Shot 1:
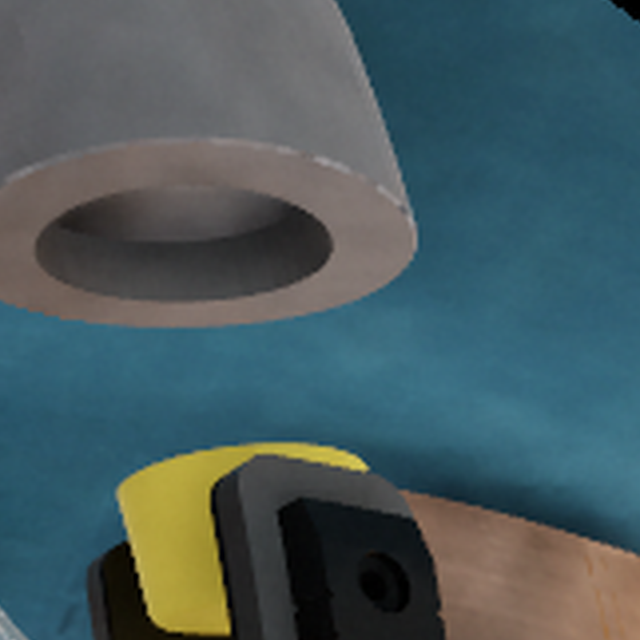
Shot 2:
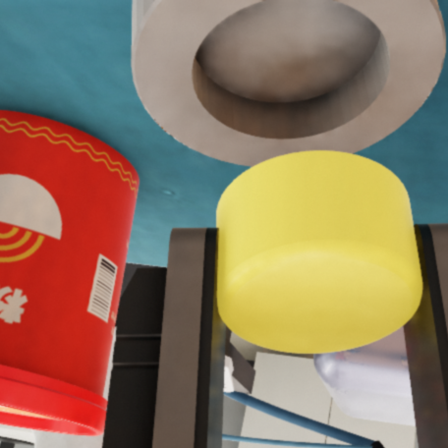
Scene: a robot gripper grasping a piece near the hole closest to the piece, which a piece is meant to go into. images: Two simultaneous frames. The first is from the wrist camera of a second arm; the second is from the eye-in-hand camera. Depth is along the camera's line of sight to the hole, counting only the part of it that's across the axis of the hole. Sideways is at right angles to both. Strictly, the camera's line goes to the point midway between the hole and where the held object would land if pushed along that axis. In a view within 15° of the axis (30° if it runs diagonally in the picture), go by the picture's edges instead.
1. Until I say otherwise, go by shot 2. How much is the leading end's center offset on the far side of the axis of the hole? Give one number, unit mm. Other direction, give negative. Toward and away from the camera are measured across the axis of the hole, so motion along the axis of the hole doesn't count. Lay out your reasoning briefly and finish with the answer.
Shot 2: leading end at (313,215), hole at (292,75)
Shot 1: leading end at (241,480), hole at (184,249)
Let g be the gap along the axis, d the offset away from shot 2's camera, and s the offset to the right in shot 2
s ≈ 0.3 mm
In shot 2 it looks 22.2 mm out along the axis: 0.73 g + 0.69 d = 22.2
In shot 1 it looks 29.3 mm out along the axis: 0.9 g - 0.18 d + 0.39 s = 29.3
Solving: g = 32.1 mm, d = -1.8 mm
Answer: -1.8

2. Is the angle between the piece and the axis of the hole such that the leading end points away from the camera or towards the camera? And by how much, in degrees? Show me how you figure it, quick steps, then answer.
If it were straight, the piece would be seen about 58° from end-on
It's seen about 52° from end-on
Its rear end leans 58 - 52 = 6° towards the camera, so its leading end points away from the camera
Answer: Away, 6°
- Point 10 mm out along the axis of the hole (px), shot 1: (200,317)
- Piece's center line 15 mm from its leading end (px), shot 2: (320,295)
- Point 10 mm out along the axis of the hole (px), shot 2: (298,117)
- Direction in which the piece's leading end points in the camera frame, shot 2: [-0.07, -0.81, 0.59]
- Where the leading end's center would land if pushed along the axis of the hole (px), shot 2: (293,69)
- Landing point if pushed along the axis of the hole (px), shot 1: (194,251)

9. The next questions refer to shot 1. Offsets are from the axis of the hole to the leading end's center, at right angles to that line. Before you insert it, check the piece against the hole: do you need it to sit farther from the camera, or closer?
Closer

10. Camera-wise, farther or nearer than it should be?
Farther
